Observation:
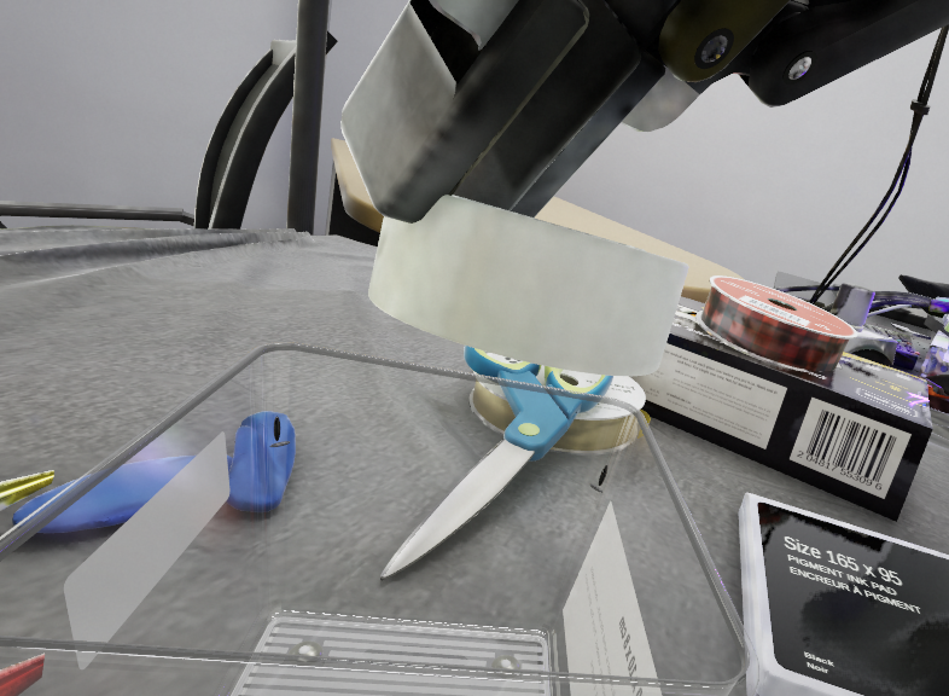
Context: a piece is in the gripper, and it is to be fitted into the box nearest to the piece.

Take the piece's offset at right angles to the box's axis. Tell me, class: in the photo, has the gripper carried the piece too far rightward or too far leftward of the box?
It has carried it too far rightward.
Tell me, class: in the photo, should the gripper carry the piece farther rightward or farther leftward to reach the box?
It should carry it farther leftward.
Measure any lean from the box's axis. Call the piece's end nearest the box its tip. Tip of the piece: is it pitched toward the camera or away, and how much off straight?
Toward, 6°
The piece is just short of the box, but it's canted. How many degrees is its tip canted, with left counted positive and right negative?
+3°
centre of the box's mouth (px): [444, 460]
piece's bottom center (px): [520, 327]
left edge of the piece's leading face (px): [370, 291]
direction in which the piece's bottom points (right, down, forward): [-0.27, 0.95, 0.17]
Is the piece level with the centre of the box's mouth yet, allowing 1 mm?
no
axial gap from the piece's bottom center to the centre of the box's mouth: 29.0 mm
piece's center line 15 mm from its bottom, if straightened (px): [537, 248]
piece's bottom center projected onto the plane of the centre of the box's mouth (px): [491, 466]
